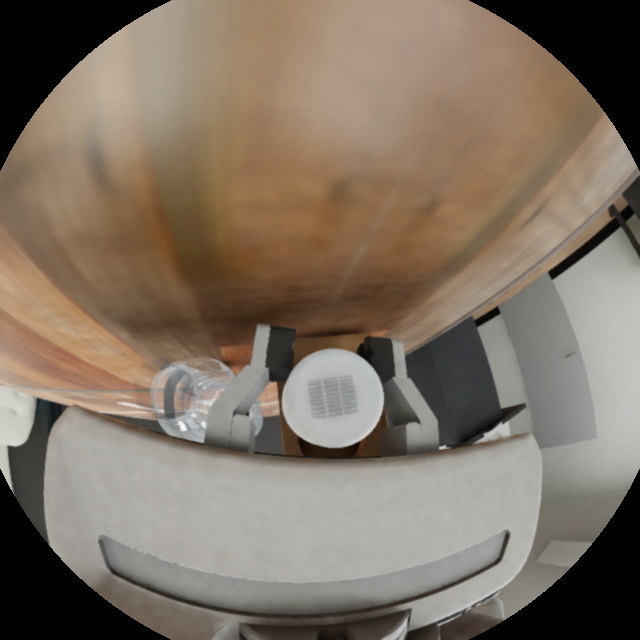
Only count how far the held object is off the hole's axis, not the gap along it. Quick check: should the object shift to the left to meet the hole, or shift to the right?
It should shift to the right.
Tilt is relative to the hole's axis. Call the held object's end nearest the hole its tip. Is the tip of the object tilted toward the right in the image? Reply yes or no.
no
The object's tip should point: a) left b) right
b
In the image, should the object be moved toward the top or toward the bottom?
Bottom
